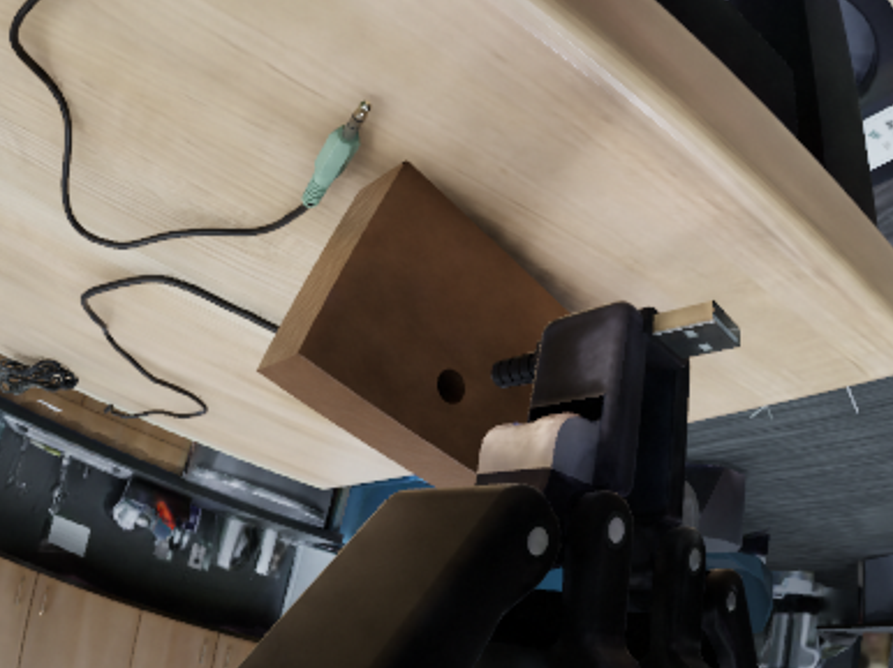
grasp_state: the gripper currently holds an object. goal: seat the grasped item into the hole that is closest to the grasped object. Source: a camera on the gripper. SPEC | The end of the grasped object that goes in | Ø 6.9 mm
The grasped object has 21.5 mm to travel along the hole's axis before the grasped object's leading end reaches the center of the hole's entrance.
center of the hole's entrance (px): (451, 386)
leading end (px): (499, 374)
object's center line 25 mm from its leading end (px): (587, 355)
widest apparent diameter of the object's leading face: 27 px
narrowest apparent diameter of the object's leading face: 18 px
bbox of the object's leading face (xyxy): [490, 361, 508, 388]
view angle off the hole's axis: 39.9°
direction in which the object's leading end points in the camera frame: [-0.82, 0.20, 0.54]
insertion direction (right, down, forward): [-0.77, 0.19, 0.60]
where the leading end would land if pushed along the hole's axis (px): (442, 387)
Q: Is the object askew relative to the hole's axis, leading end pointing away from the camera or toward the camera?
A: toward
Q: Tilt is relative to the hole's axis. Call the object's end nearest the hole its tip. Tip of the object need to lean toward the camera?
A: No
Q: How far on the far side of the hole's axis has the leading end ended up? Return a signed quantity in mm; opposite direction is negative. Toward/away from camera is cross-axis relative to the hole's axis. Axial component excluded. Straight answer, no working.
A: -3.0
